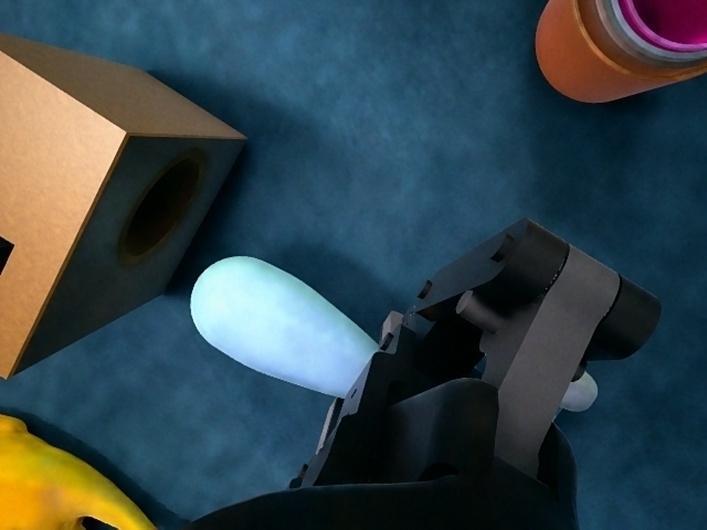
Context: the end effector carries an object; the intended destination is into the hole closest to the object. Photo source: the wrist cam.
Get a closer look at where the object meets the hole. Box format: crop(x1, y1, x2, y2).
crop(10, 0, 450, 440)
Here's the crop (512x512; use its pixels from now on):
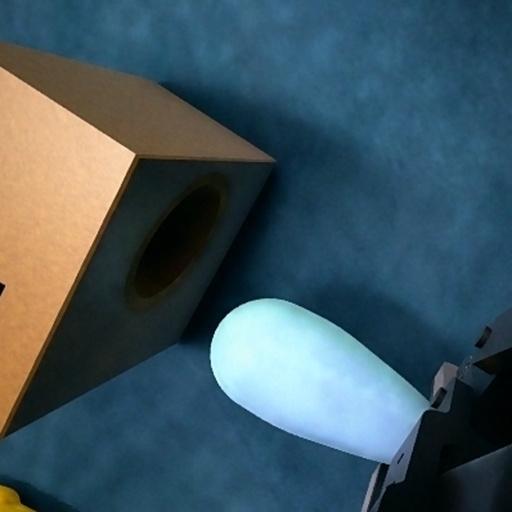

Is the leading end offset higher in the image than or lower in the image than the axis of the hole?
Lower

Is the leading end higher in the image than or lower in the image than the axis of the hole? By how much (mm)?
Lower, 12.9 mm

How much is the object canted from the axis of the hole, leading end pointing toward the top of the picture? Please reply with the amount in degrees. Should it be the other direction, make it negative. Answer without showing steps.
-4

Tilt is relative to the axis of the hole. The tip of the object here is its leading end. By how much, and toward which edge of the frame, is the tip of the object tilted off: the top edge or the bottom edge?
4° toward the bottom edge

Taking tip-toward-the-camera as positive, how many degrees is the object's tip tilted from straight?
7 degrees

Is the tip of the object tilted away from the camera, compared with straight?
No

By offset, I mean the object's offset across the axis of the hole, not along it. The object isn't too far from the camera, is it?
Yes, it is.

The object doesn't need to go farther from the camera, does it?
No, it doesn't.
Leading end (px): (218, 326)
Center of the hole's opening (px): (179, 242)
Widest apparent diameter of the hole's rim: 136 px
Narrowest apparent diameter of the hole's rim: 46 px
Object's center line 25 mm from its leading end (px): (301, 372)
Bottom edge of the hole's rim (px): (139, 297)
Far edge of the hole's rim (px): (195, 255)
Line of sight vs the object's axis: 84°
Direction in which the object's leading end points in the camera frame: [-0.86, -0.49, -0.12]
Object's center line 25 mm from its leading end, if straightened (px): (297, 377)
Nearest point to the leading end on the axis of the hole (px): (239, 280)
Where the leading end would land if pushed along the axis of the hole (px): (161, 289)
